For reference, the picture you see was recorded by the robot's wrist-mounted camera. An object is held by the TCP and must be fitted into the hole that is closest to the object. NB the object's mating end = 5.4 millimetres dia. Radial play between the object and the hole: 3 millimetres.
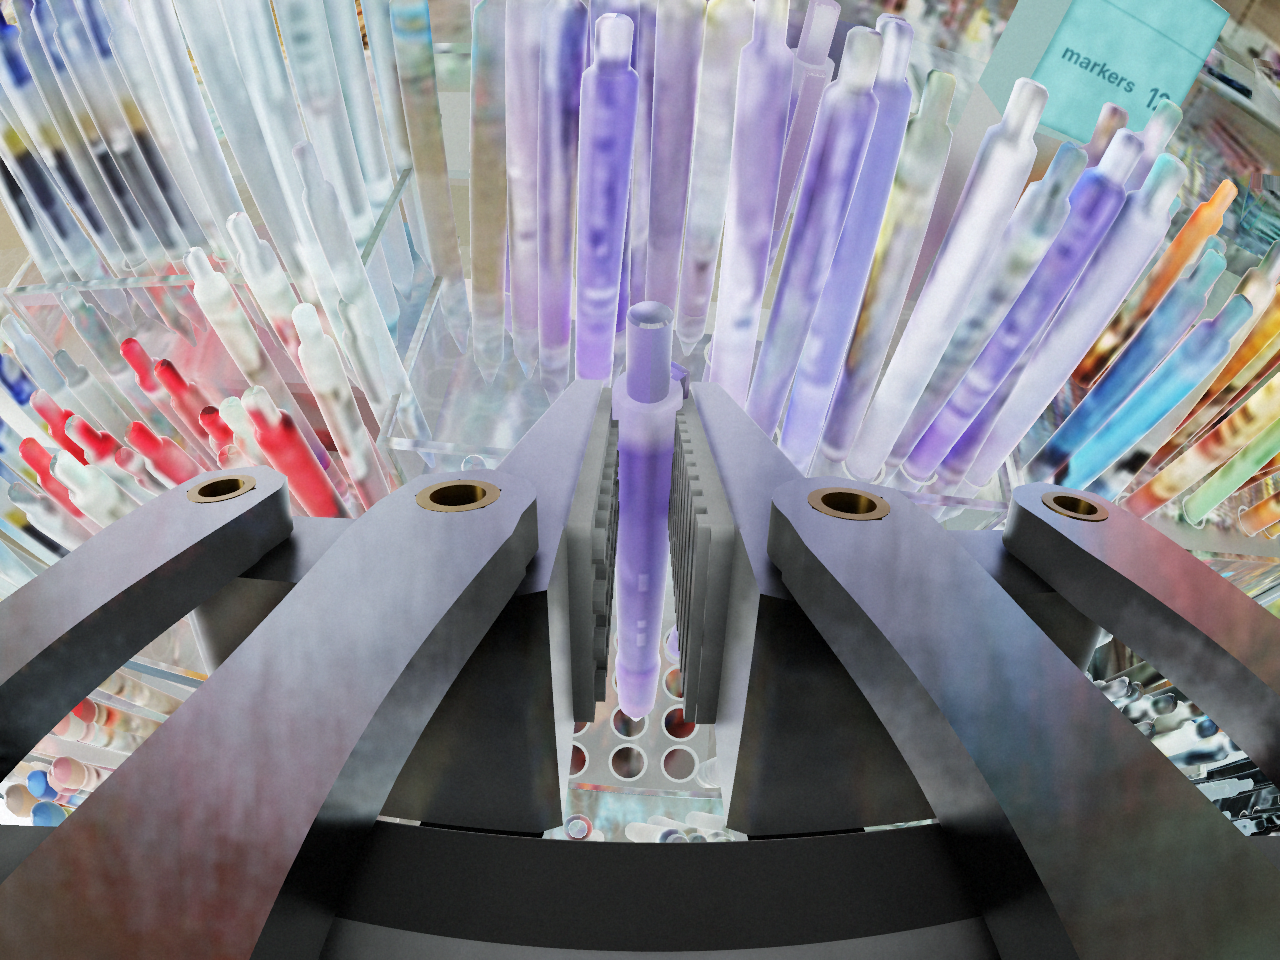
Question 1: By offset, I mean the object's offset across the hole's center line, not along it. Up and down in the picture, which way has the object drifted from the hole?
Down
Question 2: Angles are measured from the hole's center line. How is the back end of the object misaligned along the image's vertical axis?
Tilted up
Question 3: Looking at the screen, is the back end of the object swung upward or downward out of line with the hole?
upward
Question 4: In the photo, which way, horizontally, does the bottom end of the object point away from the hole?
Right
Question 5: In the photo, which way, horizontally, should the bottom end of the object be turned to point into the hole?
Left
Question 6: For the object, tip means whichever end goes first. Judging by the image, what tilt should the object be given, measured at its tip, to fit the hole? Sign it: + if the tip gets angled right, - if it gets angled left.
-3°
